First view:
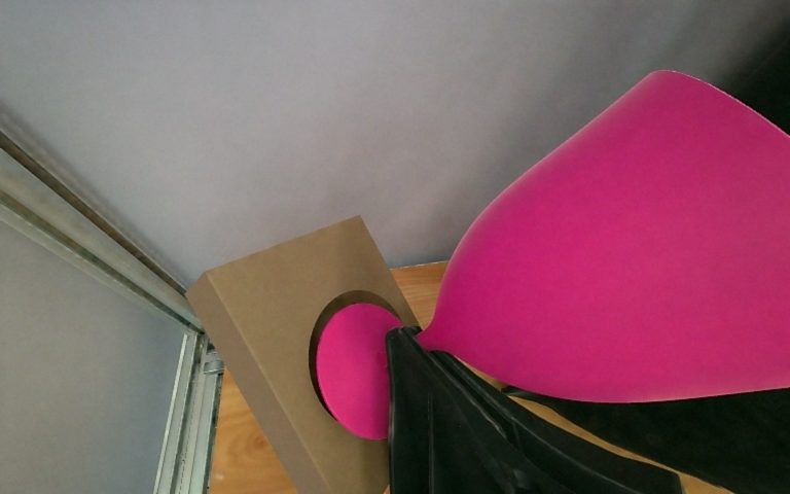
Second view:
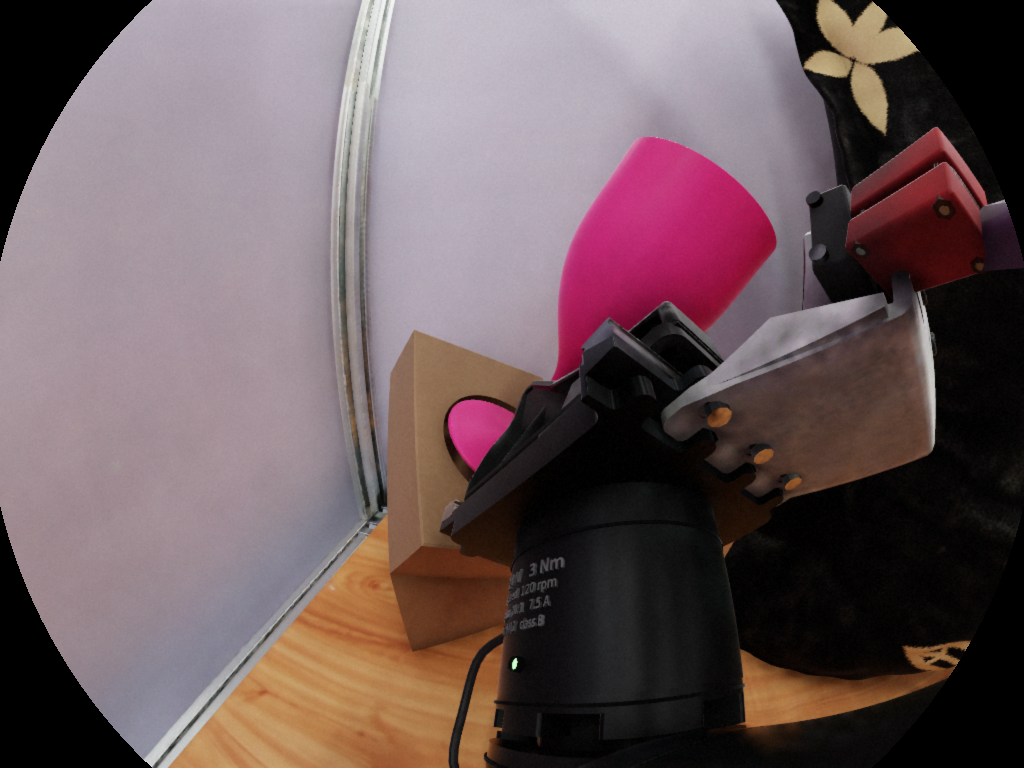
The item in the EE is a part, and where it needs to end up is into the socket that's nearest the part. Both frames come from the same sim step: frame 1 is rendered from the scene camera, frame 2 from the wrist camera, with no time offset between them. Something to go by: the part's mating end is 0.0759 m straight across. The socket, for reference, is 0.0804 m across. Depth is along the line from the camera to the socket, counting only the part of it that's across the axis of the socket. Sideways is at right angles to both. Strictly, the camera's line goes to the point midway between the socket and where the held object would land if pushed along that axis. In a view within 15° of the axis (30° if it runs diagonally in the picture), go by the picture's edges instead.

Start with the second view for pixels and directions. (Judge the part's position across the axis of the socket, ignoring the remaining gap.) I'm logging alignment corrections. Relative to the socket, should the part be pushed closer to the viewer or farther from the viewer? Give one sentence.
It should be pushed farther from the viewer.
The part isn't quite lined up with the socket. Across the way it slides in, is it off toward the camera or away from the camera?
toward
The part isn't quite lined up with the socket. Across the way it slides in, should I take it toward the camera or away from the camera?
away
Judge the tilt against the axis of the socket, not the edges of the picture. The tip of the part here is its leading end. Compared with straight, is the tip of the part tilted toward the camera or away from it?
The tip is tilted 9° toward the camera.
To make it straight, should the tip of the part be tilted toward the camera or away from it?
The tip should be tilted 9° away from the camera.
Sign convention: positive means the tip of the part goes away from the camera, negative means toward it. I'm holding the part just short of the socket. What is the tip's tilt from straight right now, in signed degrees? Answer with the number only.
-9
